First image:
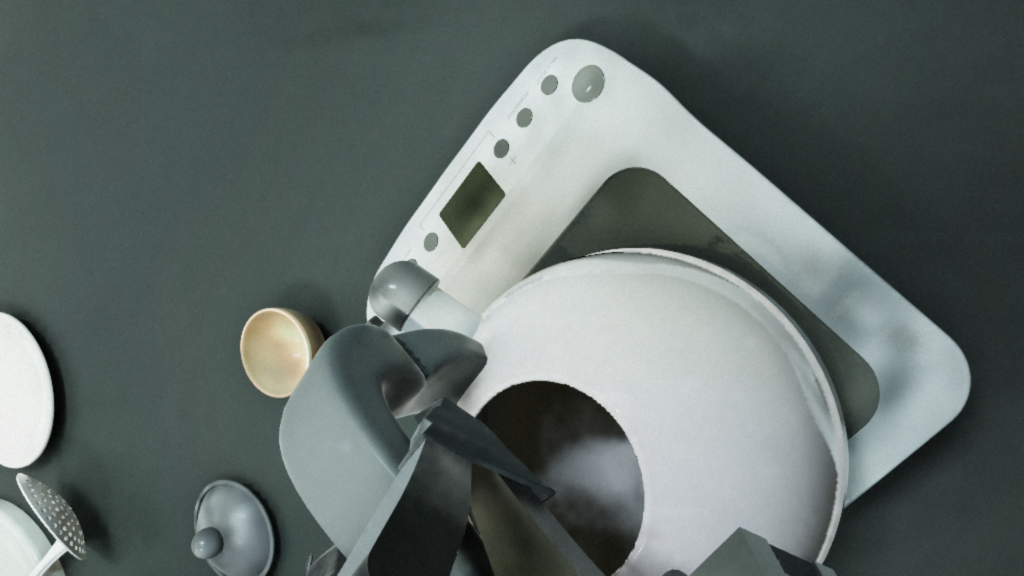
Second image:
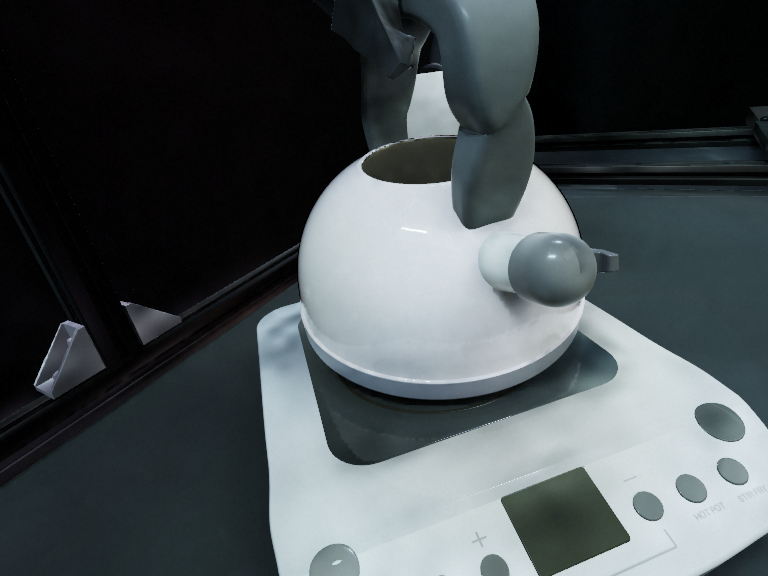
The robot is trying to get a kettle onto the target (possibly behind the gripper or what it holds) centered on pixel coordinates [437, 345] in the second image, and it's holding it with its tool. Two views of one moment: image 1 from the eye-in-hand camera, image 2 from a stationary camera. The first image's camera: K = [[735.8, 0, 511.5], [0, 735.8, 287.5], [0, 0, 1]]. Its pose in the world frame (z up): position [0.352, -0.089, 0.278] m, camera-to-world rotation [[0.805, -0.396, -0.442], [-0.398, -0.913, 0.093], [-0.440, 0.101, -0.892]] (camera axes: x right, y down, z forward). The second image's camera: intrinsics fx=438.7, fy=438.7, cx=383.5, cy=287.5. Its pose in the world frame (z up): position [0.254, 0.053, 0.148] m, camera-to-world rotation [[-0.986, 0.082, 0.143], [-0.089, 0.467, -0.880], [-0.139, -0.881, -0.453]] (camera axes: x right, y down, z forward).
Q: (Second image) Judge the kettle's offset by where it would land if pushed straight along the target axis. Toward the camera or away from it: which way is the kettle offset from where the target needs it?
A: Away

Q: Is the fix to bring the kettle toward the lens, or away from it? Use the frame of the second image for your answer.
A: Toward the lens, 22 mm.

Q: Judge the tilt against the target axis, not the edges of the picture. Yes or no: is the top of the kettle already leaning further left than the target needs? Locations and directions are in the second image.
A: no

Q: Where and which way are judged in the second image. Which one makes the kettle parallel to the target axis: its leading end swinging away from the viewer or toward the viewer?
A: toward

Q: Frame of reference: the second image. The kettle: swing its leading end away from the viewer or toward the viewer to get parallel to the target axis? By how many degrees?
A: 7° toward

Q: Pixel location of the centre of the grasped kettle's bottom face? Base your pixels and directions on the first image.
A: (642, 438)

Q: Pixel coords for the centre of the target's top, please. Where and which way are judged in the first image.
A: (628, 369)

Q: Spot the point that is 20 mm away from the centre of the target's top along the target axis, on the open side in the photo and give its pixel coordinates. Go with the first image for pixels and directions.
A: (610, 381)

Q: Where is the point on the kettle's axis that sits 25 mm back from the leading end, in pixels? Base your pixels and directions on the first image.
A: (612, 453)

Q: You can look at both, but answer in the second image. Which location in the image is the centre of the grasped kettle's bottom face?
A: (436, 297)

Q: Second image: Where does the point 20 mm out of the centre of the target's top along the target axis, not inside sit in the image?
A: (433, 306)

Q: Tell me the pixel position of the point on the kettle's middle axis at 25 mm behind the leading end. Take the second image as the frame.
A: (434, 251)

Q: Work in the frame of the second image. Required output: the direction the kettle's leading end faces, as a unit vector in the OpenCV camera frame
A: [0.11, 0.82, 0.57]

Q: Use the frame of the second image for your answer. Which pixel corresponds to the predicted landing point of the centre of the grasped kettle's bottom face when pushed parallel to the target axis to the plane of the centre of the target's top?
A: (438, 318)

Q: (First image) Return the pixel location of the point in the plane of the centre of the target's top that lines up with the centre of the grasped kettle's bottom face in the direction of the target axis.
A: (652, 429)

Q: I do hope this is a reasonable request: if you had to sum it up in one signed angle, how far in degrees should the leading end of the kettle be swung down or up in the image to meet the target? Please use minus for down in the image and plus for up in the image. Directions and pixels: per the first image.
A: +6°

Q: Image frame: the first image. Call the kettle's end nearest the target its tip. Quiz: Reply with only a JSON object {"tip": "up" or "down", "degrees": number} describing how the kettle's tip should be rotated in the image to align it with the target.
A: {"tip": "up", "degrees": 6}
